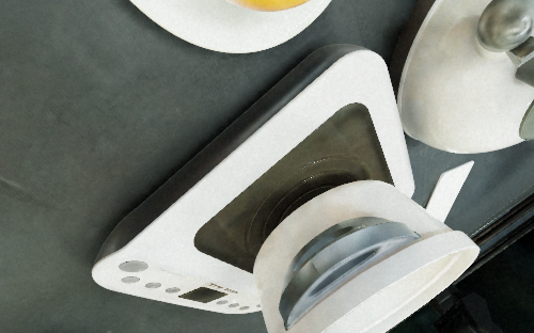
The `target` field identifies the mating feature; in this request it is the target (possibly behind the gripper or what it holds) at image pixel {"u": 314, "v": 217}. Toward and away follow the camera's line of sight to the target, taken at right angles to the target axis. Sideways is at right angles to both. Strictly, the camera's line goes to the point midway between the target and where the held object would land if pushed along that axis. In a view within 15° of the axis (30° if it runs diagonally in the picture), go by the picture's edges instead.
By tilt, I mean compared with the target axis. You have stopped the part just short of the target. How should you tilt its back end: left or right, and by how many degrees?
Right, 2°

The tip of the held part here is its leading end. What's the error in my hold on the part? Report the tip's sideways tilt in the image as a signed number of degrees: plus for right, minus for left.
2°

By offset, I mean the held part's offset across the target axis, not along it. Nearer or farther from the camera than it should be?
farther

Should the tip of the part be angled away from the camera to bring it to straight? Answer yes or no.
yes

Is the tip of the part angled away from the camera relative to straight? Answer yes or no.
no

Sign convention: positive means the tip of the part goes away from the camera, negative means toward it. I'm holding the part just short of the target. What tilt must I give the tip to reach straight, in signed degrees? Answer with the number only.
3
